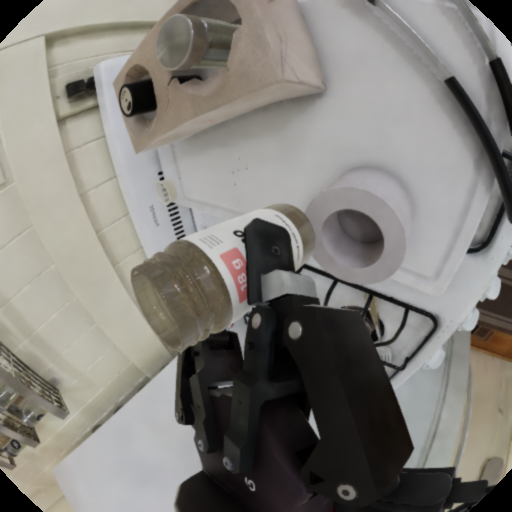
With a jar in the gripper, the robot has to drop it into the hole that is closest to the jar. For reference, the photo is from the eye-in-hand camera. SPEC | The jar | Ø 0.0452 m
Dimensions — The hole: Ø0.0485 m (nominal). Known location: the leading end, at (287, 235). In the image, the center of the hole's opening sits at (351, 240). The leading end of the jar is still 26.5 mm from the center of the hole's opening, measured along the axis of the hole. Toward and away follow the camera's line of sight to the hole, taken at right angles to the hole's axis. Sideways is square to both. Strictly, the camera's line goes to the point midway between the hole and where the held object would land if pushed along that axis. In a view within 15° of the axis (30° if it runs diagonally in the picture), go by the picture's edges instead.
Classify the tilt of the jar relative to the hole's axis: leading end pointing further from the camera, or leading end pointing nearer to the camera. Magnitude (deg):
Further, 10 deg
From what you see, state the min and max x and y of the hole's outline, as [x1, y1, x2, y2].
[321, 209, 384, 268]
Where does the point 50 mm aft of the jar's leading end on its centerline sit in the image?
(237, 263)
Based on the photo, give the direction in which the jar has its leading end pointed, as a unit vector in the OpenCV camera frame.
[0.61, -0.36, 0.70]
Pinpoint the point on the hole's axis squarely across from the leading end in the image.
(339, 260)
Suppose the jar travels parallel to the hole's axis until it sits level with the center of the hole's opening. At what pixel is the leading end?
(304, 218)
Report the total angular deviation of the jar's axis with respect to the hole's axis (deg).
12 deg
